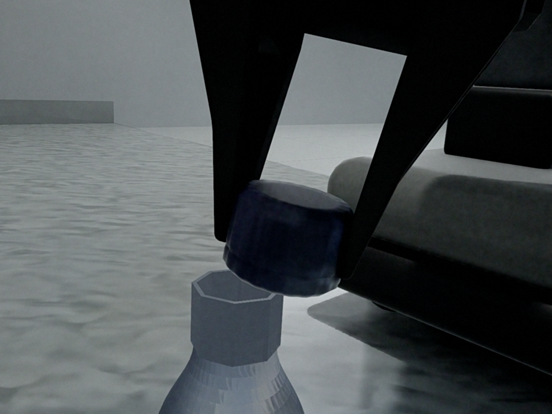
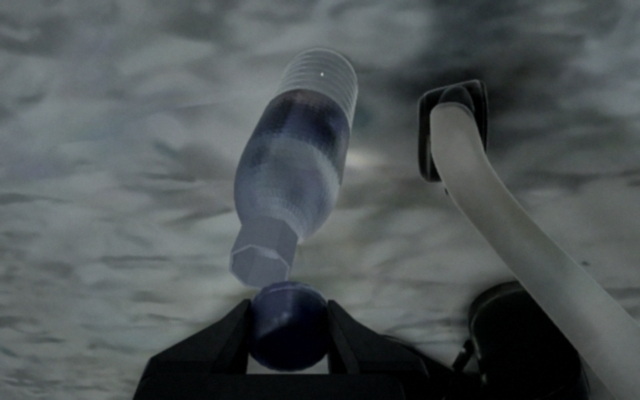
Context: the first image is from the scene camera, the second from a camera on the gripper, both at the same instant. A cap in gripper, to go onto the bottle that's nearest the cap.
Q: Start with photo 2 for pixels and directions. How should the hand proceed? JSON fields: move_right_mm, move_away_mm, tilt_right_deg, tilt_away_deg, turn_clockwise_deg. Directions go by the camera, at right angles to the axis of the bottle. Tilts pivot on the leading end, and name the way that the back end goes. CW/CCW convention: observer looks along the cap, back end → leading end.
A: {"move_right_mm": -17.6, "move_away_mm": -6.8, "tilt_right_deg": -9, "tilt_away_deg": 3, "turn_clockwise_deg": 0}

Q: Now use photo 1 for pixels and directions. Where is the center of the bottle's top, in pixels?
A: (237, 284)

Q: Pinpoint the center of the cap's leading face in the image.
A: (279, 273)

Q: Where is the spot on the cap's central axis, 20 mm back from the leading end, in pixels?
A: (295, 208)

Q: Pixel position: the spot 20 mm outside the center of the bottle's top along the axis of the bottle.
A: (240, 224)

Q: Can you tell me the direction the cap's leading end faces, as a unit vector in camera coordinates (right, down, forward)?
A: [-0.22, 0.94, 0.25]

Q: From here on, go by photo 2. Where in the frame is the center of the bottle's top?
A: (259, 268)

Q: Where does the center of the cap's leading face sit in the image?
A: (289, 305)

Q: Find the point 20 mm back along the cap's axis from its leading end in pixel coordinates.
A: (288, 342)

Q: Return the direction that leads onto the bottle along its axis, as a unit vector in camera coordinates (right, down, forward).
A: [0.13, -0.59, 0.80]

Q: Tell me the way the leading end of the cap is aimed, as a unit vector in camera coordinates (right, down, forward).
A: [-0.03, -0.58, 0.81]

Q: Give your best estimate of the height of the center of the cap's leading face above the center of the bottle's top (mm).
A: 10 mm

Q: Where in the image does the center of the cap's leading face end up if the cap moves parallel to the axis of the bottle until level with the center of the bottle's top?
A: (293, 288)

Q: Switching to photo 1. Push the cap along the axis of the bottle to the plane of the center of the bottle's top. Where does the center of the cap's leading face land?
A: (277, 304)

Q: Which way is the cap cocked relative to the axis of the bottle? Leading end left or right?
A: left

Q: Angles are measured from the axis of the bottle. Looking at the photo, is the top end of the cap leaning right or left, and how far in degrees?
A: Right, 9°
